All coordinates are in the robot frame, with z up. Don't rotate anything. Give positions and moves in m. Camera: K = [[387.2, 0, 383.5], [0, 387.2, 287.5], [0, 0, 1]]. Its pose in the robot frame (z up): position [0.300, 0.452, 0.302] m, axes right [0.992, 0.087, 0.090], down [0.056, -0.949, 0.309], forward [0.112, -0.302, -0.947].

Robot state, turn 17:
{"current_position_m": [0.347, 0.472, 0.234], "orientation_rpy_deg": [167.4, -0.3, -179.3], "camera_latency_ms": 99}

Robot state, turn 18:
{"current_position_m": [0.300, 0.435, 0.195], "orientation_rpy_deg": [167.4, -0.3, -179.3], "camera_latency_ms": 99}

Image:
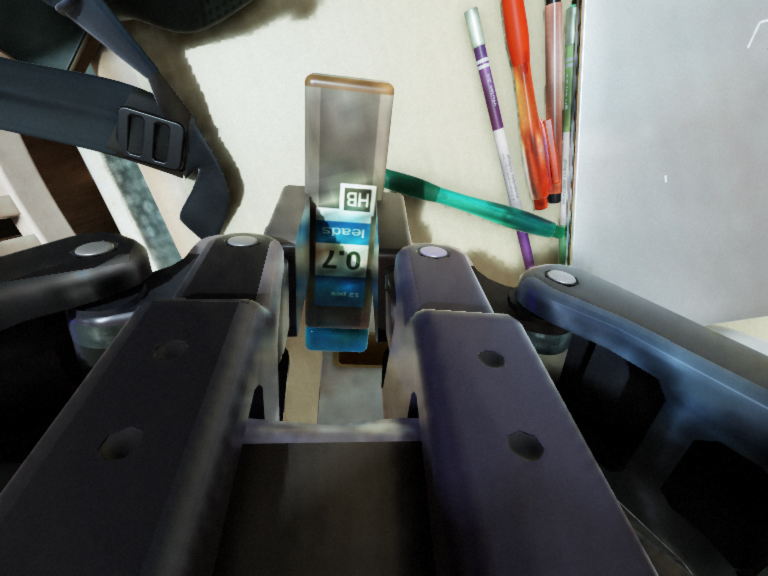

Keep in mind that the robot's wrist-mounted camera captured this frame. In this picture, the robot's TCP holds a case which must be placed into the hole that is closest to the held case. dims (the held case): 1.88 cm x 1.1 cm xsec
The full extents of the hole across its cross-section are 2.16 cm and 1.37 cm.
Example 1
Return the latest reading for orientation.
[167.4, -0.3, -179.3]

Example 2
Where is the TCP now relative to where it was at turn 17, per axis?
[-0.047, -0.037, -0.039]

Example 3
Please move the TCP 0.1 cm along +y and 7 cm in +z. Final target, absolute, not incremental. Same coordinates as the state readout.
[0.300, 0.436, 0.265]

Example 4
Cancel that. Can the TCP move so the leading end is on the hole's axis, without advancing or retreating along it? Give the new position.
[0.312, 0.439, 0.186]
